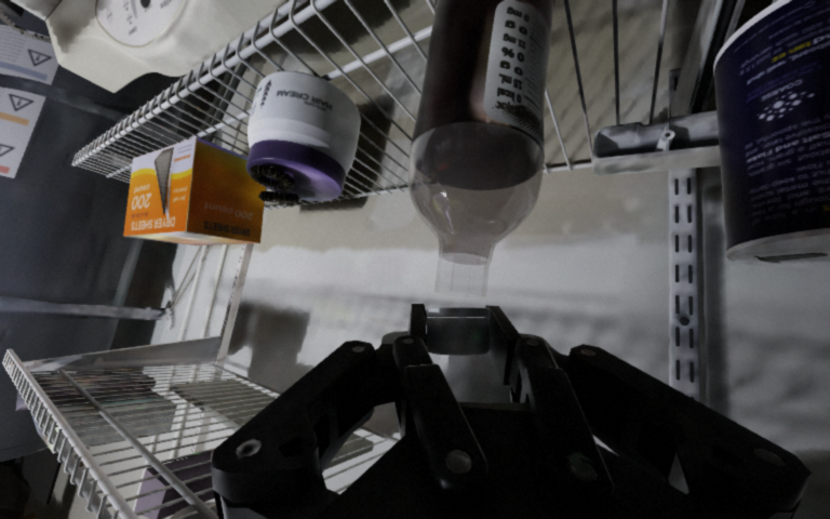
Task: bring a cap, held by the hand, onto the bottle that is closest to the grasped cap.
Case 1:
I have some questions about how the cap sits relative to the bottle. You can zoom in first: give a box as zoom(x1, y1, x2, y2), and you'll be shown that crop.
zoom(400, 250, 510, 360)
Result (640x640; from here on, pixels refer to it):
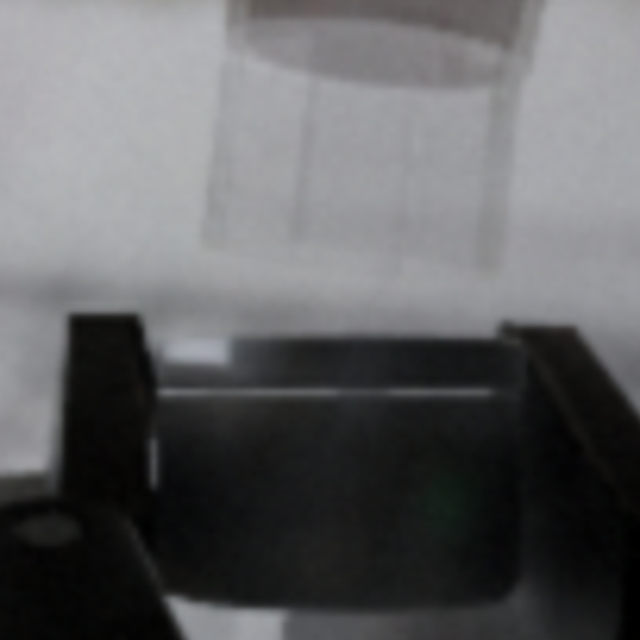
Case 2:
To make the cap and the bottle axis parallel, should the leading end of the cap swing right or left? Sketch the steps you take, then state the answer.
Leading end at (335, 342)
20 mm back along its center line: (341, 588)
If it were straight, that would be at (307, 585)
The difference has a component of 33.7 px right
At about 12.31 px/mm, that's 33.7 / 12.31 = 2.7 mm
Its rear end leans asin(2.7 / 20) = 8° that way, so its leading end points left
=> right
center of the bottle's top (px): (347, 264)
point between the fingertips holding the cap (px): (314, 412)
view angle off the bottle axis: 85 degrees
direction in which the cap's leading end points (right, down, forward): [0.01, -0.98, 0.19]
